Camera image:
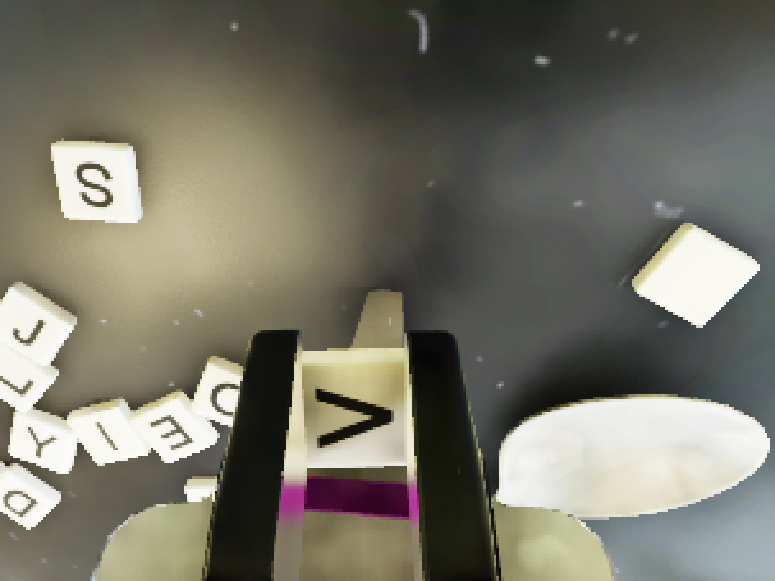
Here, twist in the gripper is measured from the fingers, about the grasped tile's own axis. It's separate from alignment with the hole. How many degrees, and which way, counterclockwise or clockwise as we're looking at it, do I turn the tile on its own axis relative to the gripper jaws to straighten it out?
3 degrees clockwise

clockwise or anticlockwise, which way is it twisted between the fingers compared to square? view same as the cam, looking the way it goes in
anticlockwise

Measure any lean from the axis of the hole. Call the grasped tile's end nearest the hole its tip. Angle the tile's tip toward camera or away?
away

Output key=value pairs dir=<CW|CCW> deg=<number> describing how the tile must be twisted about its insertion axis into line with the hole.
dir=CW deg=9
